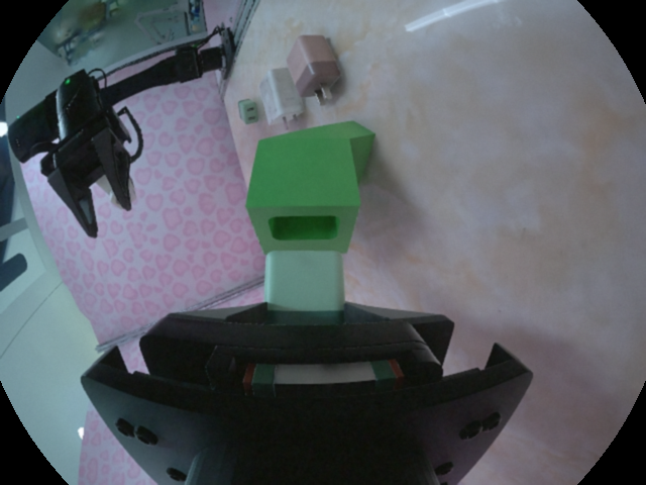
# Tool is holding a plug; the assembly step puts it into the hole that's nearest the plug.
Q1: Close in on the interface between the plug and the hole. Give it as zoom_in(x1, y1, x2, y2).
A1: zoom_in(230, 180, 390, 340)
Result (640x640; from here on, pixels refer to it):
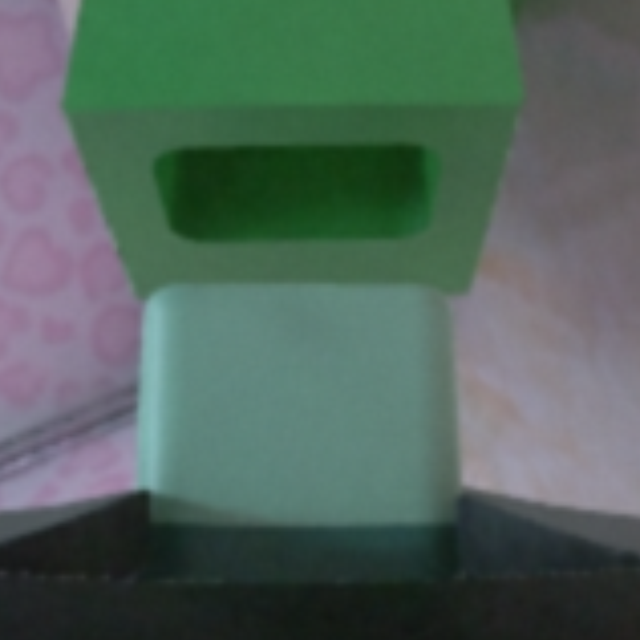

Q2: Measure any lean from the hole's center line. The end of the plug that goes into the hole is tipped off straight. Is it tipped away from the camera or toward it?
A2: toward

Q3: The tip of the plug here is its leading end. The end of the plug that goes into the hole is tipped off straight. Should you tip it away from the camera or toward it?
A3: away

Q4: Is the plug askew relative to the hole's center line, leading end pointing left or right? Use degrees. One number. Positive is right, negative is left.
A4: 0.6

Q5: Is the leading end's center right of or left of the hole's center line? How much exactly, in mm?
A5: 0 mm

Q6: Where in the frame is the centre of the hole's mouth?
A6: (297, 196)

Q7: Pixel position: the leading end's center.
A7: (298, 311)

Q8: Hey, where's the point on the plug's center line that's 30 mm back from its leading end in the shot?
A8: (299, 524)

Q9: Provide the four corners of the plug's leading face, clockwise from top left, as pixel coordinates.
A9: (145, 277), (453, 279), (428, 338), (169, 336)

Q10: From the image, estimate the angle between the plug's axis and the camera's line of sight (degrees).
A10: 71.0°

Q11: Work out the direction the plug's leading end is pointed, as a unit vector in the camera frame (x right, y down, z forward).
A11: [-0.02, -0.92, 0.38]

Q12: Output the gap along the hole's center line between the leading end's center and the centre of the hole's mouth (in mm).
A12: 20 mm

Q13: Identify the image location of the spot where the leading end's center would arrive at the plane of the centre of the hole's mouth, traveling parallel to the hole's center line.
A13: (298, 191)

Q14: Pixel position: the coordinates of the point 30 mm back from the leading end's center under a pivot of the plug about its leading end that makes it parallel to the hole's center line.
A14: (301, 520)
